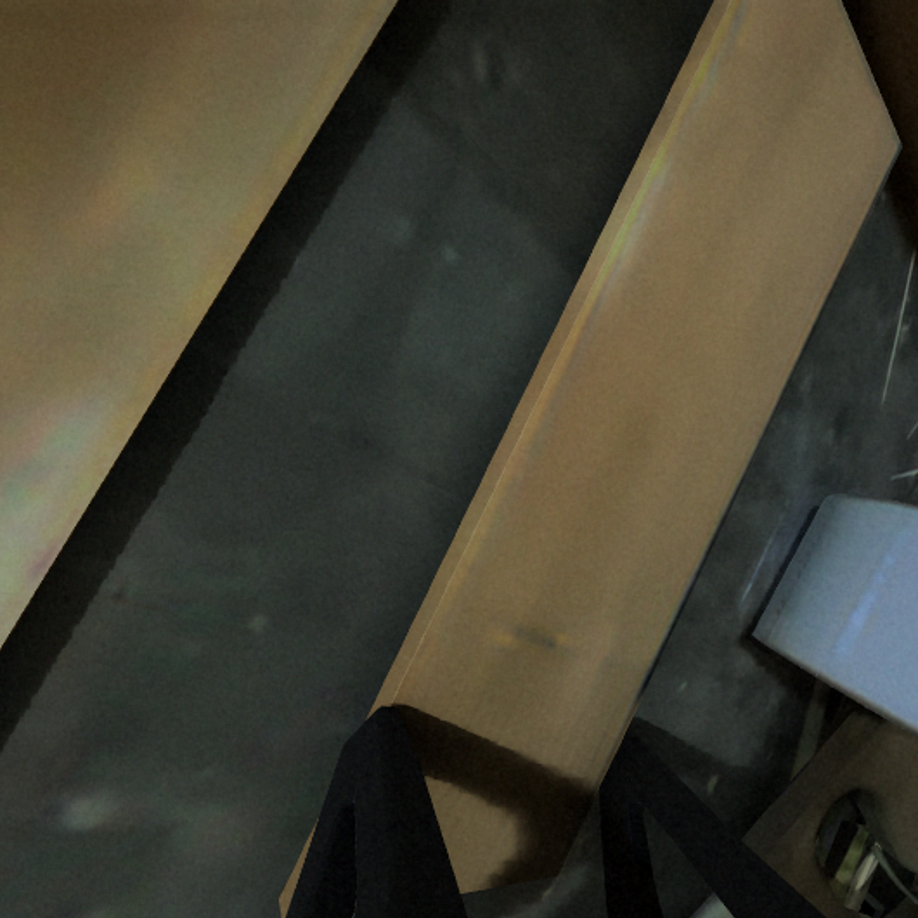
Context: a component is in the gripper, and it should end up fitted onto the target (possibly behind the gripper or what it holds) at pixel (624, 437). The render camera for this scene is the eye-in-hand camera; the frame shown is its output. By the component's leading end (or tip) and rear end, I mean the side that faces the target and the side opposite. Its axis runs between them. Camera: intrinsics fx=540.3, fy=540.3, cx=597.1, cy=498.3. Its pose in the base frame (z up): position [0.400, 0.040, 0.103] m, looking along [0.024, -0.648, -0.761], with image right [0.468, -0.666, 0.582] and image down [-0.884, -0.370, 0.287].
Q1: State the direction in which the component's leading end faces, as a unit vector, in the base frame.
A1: [-0.02, -0.01, -1.00]
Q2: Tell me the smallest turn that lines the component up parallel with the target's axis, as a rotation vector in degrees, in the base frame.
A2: [1, -1, 0]
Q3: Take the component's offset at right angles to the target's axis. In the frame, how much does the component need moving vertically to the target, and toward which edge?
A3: 3.9 mm, toward the top edge
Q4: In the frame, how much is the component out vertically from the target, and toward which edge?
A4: 3.9 mm, toward the bottom edge
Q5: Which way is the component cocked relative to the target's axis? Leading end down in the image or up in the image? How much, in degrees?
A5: 1° down
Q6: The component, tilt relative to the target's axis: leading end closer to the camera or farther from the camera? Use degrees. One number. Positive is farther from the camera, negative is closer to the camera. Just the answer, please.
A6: 0
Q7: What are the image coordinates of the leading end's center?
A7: [636, 458]
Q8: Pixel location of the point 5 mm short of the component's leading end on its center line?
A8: [650, 463]
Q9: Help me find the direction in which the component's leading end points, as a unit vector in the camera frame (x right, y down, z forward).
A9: [-0.58, -0.27, 0.77]
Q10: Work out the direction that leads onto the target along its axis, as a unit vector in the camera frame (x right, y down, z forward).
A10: [-0.58, -0.29, 0.76]
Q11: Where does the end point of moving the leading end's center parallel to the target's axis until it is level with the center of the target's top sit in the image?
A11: [618, 452]
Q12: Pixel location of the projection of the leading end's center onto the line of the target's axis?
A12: [641, 443]
